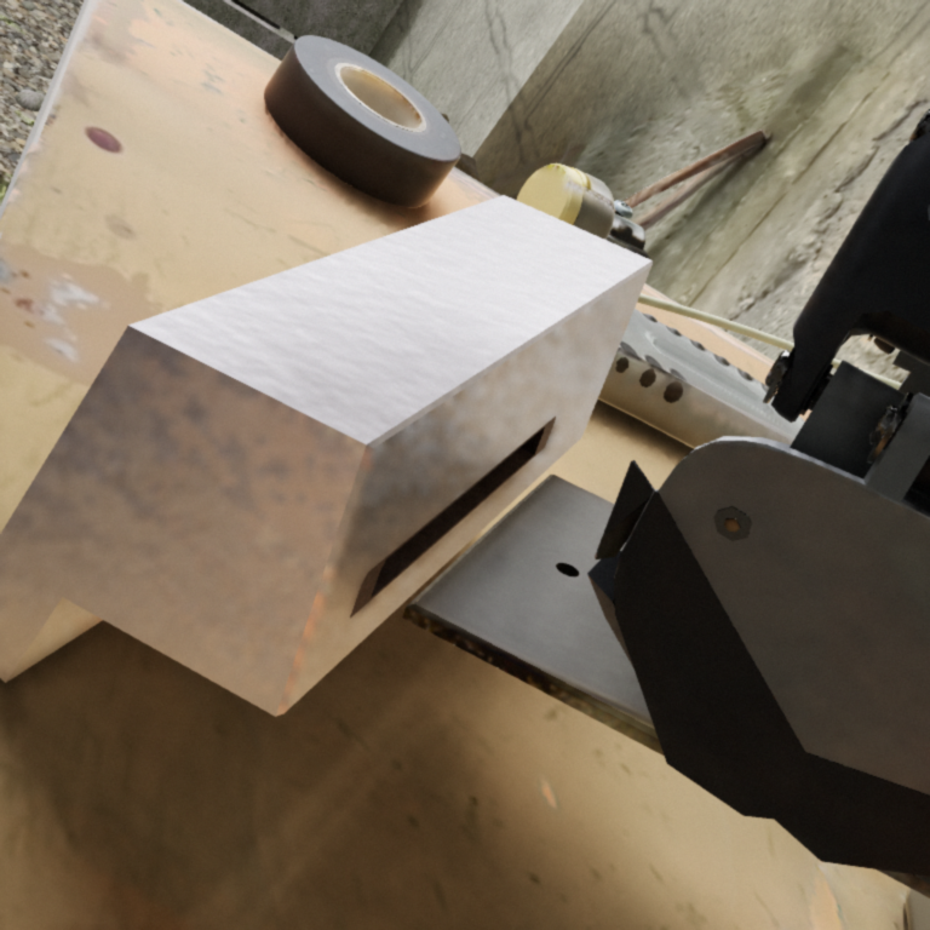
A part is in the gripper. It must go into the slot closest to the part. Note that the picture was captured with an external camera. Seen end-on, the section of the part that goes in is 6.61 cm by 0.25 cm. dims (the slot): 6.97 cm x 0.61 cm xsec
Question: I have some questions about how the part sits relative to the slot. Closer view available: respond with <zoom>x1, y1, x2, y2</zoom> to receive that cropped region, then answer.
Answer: <zoom>230, 380, 640, 790</zoom>
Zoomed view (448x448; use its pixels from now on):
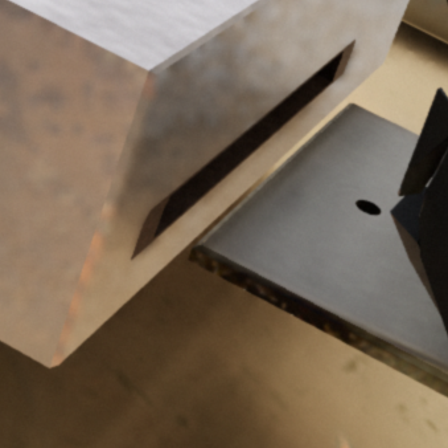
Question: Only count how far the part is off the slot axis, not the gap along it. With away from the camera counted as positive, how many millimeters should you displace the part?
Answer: -4.7 mm
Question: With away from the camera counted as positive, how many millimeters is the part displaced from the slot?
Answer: 4.7 mm
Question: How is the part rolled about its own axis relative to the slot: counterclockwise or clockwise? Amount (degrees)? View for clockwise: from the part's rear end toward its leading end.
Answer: clockwise, 1°
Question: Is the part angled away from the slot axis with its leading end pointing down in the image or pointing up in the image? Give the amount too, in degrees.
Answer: 0°
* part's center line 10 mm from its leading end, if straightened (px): (338, 199)
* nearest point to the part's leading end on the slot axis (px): (284, 143)
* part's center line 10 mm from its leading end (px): (338, 199)
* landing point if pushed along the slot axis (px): (256, 157)
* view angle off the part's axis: 79°
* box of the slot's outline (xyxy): [153, 49, 344, 238]
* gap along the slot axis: 3.8 mm
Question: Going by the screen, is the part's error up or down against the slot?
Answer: The error is down on the screen.
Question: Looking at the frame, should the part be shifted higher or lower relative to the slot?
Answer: Higher
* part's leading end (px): (278, 169)
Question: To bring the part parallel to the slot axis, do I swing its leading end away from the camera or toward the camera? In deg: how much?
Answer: 0°
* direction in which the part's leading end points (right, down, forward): [-0.87, -0.44, 0.23]
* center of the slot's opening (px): (261, 131)
